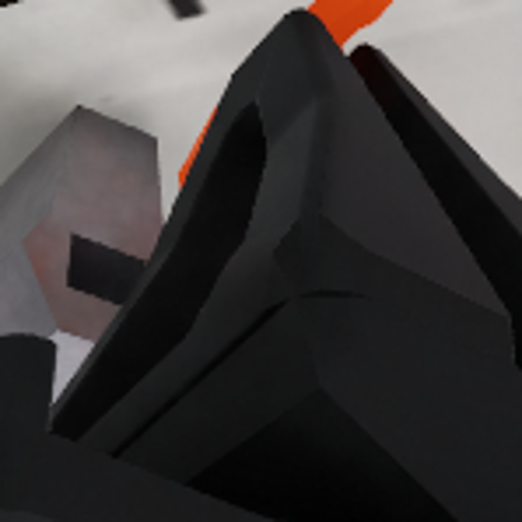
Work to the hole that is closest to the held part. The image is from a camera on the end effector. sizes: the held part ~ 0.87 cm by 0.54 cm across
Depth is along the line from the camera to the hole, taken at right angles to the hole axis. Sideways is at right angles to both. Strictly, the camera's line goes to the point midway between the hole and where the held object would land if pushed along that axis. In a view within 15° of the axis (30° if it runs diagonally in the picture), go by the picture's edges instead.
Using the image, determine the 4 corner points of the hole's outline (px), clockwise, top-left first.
(71, 232), (145, 260), (142, 313), (66, 286)

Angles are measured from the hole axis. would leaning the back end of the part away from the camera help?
no

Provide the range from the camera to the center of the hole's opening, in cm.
22.5 cm

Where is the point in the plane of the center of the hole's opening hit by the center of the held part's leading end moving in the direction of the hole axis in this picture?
(116, 249)

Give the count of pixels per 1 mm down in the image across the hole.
7.1

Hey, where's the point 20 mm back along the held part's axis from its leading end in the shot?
(268, 103)

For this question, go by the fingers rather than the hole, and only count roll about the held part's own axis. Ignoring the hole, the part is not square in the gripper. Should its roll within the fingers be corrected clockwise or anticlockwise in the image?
Clockwise

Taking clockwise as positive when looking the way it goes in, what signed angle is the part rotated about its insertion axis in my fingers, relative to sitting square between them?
-10°

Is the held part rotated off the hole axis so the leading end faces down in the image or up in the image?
Down

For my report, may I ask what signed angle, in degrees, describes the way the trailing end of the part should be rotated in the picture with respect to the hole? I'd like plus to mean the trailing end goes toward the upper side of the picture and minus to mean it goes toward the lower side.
-3°

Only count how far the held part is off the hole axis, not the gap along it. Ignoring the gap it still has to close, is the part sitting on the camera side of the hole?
No

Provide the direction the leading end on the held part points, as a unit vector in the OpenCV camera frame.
[-0.54, 0.55, 0.64]

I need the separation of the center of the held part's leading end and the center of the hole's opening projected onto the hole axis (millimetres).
17.9

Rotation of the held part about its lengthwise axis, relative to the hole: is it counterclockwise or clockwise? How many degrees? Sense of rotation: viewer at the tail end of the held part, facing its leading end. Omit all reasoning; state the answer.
5° counterclockwise

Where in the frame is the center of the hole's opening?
(106, 273)

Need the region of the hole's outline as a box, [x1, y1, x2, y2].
[66, 232, 145, 313]
